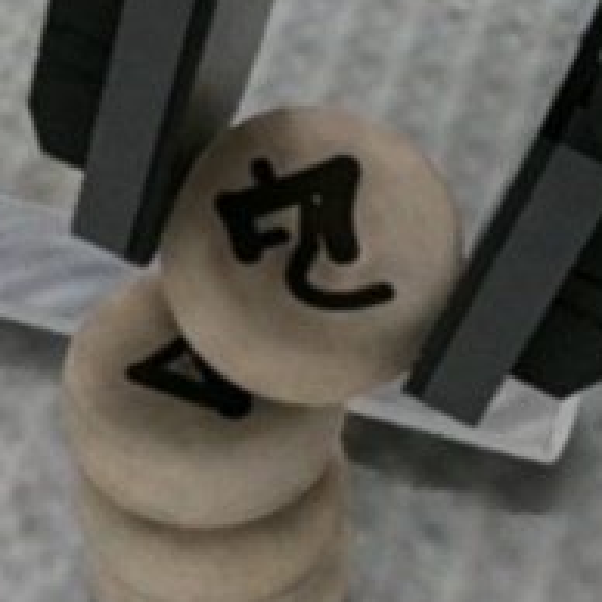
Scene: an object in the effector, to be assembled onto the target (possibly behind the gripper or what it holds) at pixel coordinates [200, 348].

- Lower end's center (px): [300, 283]
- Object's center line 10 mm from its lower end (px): [320, 230]
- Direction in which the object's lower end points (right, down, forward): [-0.07, 0.42, 0.91]
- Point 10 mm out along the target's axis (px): [195, 265]
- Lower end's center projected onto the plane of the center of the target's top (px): [301, 328]
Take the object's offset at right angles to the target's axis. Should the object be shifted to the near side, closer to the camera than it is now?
Yes
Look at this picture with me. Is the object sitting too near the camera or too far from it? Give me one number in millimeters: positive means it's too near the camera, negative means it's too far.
-1.9 mm
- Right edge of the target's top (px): [336, 342]
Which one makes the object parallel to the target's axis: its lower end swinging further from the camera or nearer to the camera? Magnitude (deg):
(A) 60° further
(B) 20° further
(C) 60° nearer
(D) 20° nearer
D
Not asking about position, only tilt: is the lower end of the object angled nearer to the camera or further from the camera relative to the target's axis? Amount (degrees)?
20° further
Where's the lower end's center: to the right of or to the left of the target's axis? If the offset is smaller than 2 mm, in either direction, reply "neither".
Right
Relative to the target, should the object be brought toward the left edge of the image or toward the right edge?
It should be brought toward the left edge.
